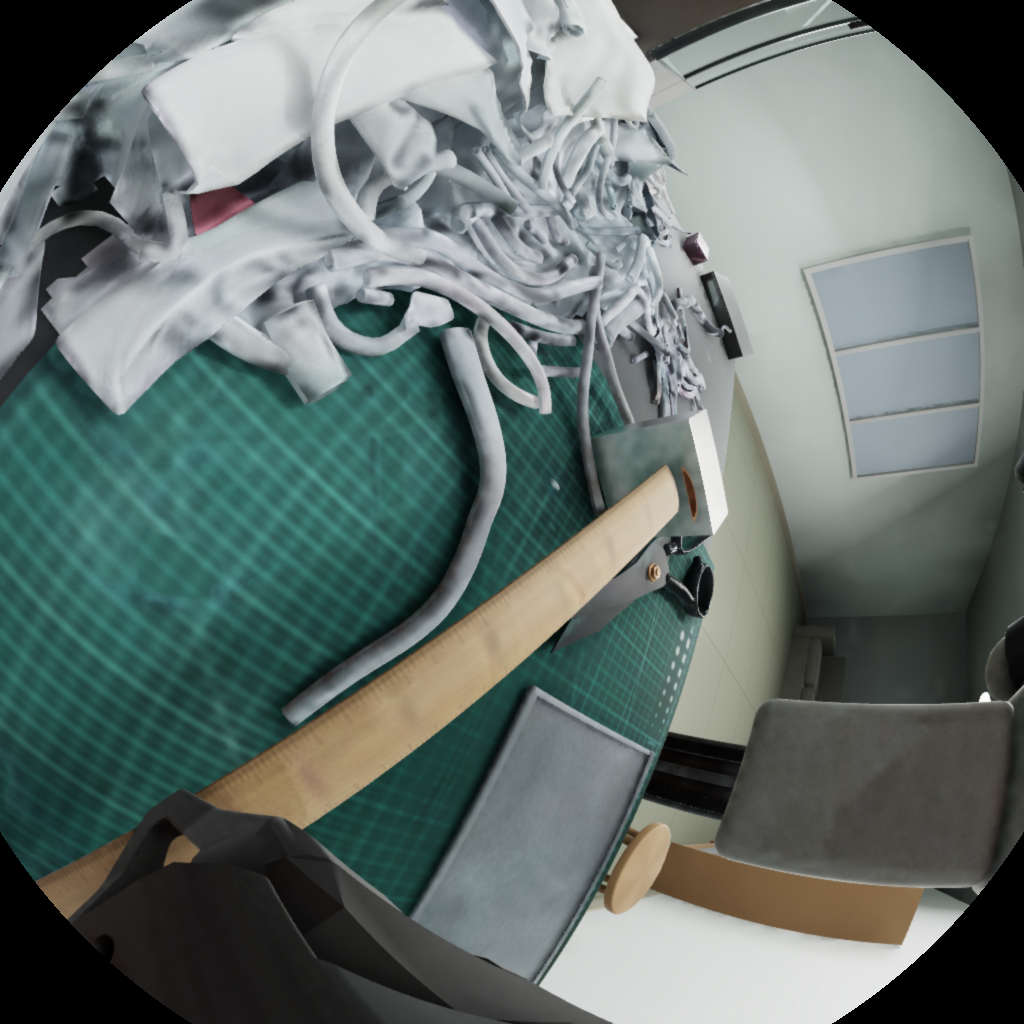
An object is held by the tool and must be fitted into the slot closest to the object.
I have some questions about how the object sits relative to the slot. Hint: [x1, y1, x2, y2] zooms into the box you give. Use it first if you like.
[560, 420, 770, 630]
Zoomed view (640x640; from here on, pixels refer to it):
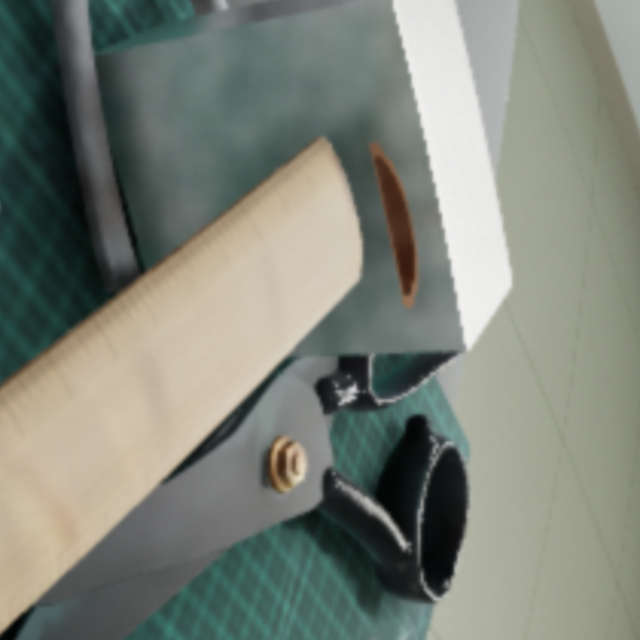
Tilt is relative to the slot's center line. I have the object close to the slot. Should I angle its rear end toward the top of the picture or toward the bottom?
Top
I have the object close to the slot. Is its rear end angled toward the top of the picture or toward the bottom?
Bottom
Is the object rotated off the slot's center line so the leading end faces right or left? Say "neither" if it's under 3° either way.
neither
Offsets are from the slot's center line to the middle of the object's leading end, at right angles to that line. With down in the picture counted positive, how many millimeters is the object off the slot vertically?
-9 mm
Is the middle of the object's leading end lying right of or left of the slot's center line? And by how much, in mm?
5 mm left
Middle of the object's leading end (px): x=346, y=207
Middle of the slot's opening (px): x=400, y=226
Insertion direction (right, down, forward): [0.66, -0.37, 0.65]
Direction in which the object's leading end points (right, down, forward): [0.68, -0.41, 0.60]
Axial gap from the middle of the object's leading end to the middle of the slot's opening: 18 mm
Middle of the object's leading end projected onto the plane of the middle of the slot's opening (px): x=381, y=175
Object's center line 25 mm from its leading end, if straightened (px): x=289, y=259
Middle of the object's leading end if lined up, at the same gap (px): x=366, y=262
